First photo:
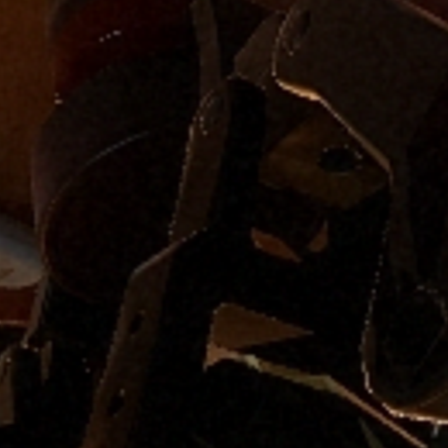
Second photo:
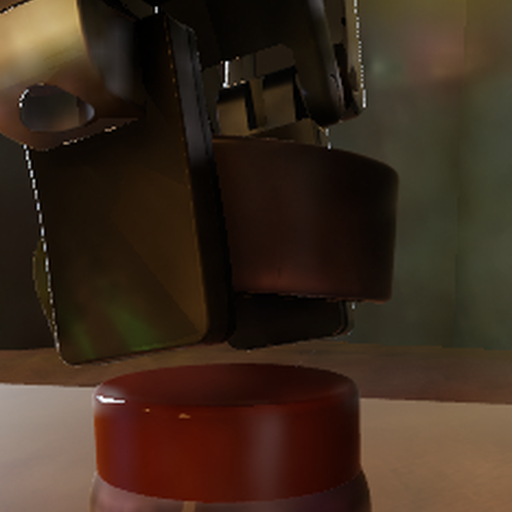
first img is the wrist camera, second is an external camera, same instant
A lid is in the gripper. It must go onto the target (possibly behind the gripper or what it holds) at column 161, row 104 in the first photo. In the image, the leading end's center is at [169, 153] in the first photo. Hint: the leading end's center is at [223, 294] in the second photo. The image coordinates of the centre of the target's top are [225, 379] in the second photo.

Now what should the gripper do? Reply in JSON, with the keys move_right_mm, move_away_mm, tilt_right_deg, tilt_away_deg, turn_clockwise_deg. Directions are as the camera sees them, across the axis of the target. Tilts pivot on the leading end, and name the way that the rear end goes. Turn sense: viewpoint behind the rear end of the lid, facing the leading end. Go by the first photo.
{"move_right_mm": 0.0, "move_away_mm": 0.2, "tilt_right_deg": -5, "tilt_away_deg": 4, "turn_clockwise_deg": 0}
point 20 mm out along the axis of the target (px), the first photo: [174, 182]
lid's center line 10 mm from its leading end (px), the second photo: [227, 228]
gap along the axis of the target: 13 mm
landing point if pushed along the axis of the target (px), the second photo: [225, 379]
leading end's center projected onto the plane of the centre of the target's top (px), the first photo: [161, 103]
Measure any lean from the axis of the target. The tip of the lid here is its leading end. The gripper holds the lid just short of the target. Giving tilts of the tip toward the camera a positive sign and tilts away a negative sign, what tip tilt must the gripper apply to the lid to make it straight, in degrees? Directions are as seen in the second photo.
-5°
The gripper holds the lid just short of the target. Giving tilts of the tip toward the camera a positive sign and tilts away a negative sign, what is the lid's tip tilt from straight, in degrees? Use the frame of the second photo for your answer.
+5°
